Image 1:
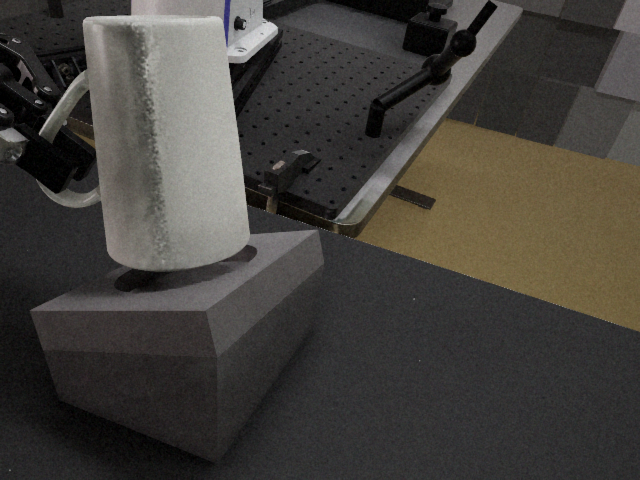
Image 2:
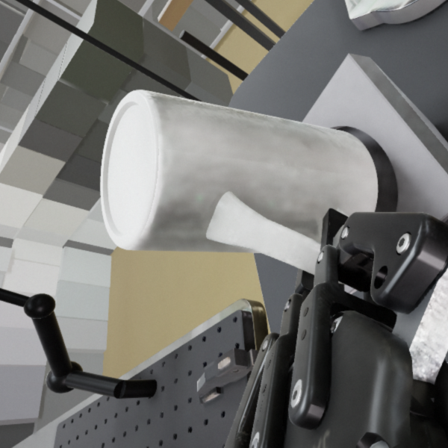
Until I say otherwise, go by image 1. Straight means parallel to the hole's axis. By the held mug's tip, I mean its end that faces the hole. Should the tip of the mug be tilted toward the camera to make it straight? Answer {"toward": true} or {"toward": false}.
{"toward": true}

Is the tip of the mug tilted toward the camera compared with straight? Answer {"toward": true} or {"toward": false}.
{"toward": false}

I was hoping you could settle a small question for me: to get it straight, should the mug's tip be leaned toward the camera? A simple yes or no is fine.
Yes

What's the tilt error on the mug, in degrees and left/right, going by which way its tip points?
6° left
